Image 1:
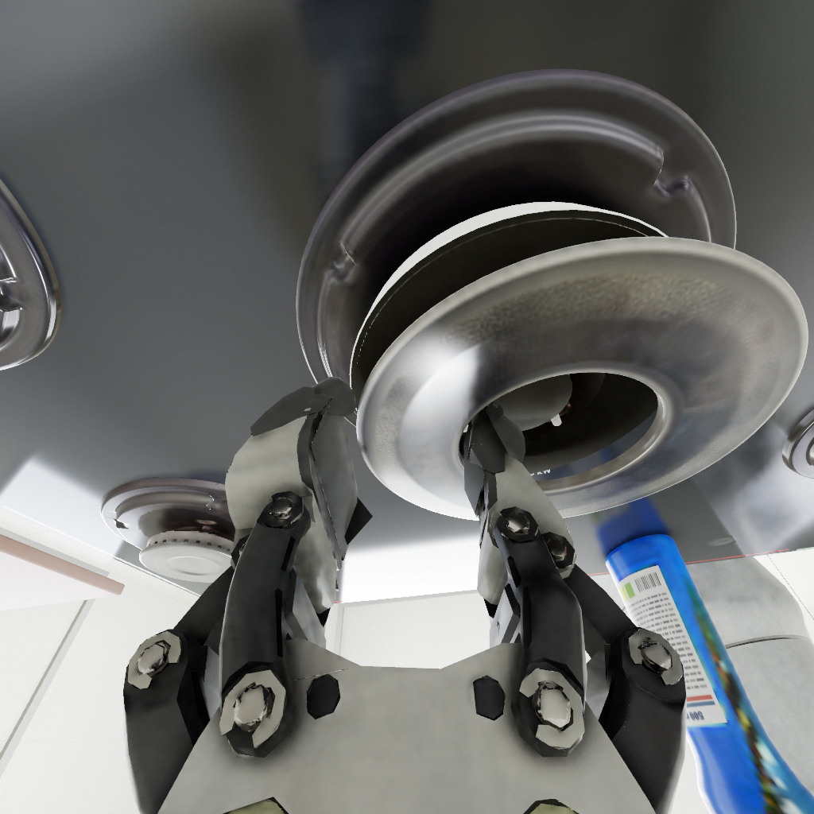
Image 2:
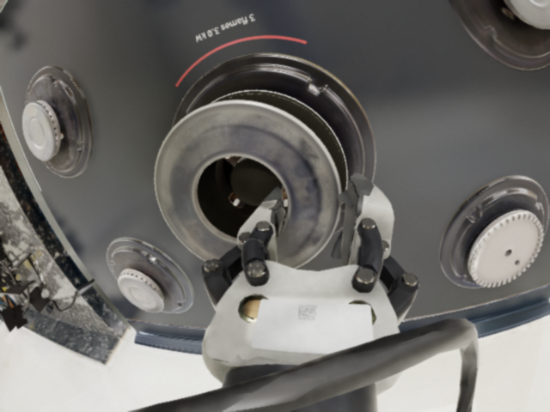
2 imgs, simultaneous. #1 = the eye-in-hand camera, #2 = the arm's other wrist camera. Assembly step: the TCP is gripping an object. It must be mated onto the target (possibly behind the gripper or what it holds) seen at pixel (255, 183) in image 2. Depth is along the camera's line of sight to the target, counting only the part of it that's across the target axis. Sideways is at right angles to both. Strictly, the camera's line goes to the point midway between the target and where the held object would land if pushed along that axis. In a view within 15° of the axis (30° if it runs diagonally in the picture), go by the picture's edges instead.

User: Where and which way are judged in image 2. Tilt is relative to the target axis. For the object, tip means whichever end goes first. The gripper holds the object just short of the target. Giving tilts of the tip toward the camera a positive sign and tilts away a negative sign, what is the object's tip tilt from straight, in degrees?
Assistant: -2.8°

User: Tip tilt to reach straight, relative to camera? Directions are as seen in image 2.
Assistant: 2.8° toward the camera.

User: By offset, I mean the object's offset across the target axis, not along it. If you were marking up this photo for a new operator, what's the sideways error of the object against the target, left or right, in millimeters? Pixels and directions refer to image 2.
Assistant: Left, 3 mm

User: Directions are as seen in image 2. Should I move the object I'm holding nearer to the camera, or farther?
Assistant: I should move it nearer.

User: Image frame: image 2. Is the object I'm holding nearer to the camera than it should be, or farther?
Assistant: It's farther than it should be.
